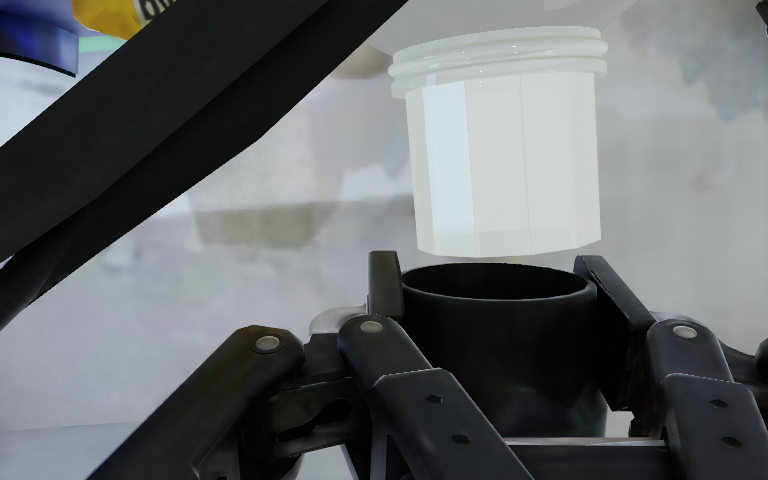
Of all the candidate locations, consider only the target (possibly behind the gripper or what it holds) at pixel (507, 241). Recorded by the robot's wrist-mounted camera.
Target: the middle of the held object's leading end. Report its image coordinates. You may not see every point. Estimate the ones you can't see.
(491, 278)
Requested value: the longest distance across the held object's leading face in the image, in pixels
206 px
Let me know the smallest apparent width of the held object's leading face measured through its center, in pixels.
41 px
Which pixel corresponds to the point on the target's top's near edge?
(510, 257)
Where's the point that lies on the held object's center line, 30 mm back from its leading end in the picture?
(489, 401)
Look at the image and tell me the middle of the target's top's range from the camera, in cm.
15.7 cm
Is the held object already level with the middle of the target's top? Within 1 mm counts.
No
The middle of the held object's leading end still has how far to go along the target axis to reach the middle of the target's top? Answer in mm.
8.5 mm
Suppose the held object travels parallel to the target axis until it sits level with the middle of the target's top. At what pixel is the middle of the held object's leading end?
(489, 242)
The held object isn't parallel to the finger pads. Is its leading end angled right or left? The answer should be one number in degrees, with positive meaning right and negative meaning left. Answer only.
-1
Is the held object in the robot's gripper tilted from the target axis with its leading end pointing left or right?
Right
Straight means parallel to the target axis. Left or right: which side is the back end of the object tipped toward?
Left
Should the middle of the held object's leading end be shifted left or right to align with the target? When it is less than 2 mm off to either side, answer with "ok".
Right
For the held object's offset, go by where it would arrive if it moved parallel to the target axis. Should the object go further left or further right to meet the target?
right
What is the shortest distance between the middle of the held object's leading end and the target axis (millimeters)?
4.2 mm
